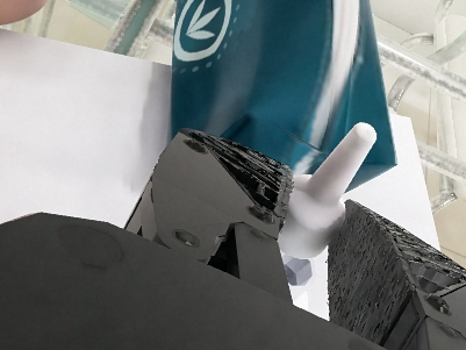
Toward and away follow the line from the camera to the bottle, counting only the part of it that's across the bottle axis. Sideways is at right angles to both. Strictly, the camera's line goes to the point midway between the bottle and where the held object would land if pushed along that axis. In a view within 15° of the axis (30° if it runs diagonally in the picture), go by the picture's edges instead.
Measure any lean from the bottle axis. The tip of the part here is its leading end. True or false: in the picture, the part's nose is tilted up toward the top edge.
False

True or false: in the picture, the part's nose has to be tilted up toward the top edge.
True

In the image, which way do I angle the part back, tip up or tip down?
Tip up

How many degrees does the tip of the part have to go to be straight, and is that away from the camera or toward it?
9°, away from the camera

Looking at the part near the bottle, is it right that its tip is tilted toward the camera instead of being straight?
Yes

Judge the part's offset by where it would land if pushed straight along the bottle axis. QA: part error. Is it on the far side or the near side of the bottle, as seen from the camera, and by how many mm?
Near side, 7.8 mm

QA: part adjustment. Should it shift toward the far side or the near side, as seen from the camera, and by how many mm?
Far side, 7.8 mm

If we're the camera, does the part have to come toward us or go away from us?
away from us

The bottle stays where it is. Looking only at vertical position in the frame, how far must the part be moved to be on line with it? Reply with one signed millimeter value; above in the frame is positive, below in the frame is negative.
-8.5 mm

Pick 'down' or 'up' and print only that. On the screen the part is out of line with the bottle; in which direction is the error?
up

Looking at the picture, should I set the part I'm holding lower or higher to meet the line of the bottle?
lower
